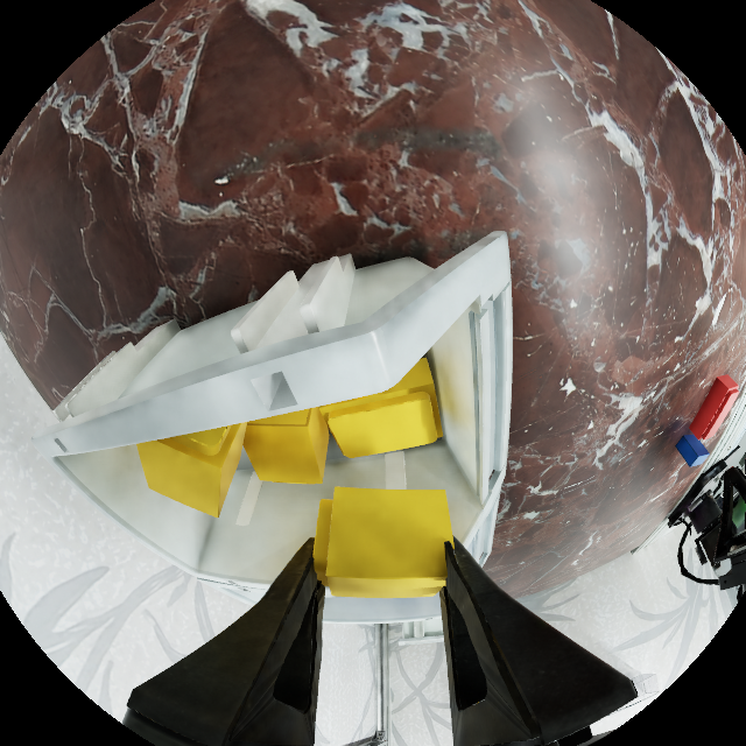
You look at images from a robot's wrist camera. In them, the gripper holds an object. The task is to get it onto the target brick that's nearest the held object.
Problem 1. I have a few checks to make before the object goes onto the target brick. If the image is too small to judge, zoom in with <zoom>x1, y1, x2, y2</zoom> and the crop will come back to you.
<zoom>210, 280, 510, 580</zoom>
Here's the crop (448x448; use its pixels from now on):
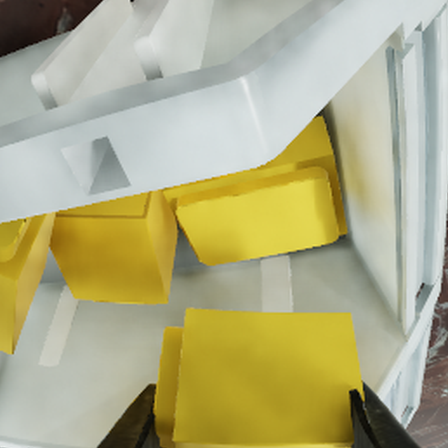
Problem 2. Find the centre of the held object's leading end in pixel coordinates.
(262, 342)
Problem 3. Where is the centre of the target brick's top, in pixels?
(260, 226)
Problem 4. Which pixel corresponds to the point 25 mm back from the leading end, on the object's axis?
(264, 434)
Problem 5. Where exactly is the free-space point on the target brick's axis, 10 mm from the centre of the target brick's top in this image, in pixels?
(261, 253)
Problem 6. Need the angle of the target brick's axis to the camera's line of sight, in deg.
46 deg
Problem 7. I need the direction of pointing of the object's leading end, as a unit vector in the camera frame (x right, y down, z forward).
[0.01, -0.59, 0.81]
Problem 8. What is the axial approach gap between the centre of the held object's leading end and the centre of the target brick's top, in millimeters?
29.6 mm
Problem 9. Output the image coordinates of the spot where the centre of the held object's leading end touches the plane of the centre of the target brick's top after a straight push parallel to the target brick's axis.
(259, 256)
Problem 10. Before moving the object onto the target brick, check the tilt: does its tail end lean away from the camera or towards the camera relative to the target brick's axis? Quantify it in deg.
away, 1 deg
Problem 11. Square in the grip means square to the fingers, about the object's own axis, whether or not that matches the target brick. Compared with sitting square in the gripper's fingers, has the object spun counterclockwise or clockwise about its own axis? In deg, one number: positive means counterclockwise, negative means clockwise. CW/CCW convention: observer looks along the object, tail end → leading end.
-6
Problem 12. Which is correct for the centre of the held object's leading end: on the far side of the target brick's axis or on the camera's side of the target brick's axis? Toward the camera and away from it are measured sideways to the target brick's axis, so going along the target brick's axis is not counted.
far side
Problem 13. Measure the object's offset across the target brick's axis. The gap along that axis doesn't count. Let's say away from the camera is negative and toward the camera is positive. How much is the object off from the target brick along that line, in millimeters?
-13.0 mm
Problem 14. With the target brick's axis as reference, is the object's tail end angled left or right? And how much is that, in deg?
left, 1 deg
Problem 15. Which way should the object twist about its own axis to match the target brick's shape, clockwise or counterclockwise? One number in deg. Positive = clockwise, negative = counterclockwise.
-20
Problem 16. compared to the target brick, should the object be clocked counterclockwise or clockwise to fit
counterclockwise
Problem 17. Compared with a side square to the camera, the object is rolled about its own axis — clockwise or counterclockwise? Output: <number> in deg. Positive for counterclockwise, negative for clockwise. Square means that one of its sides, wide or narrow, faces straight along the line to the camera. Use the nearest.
-6
